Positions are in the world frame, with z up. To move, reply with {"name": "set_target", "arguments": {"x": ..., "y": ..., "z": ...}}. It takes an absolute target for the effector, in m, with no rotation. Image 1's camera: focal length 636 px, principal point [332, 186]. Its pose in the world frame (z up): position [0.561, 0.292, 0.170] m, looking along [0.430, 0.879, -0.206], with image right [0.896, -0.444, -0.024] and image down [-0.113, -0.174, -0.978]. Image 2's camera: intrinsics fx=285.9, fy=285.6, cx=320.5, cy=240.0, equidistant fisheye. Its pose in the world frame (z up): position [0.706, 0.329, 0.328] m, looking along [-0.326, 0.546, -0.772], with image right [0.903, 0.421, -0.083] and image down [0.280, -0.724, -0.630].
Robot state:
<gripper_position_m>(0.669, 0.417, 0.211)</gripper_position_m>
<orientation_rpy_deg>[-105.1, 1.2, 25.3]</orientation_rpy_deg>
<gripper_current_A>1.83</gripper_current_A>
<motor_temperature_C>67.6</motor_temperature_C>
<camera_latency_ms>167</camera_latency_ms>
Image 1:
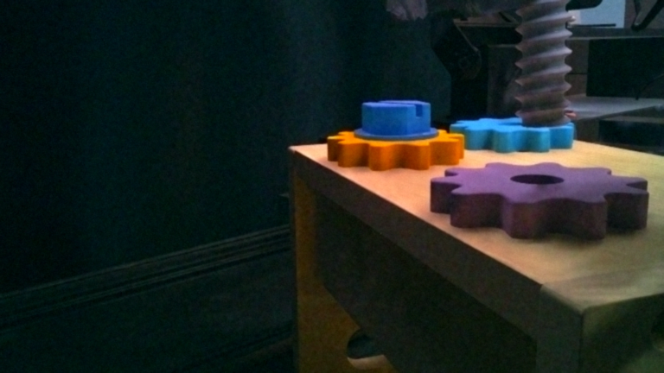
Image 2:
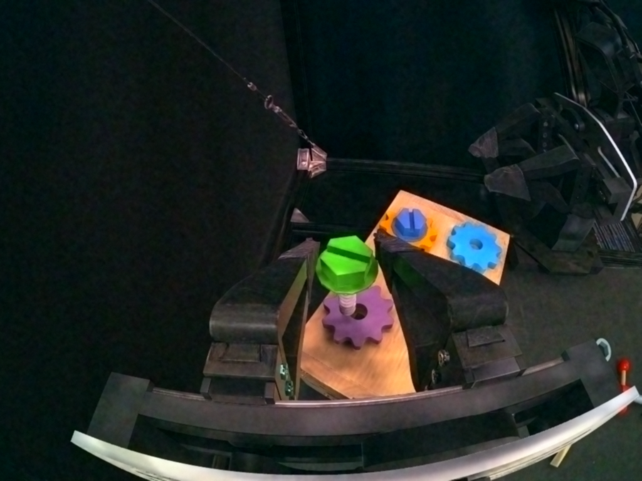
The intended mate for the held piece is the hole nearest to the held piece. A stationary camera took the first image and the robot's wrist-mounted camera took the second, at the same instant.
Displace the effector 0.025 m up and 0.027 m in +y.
{"name": "set_target", "arguments": {"x": 0.669, "y": 0.444, "z": 0.236}}
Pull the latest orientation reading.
[-105.1, 1.2, 25.3]
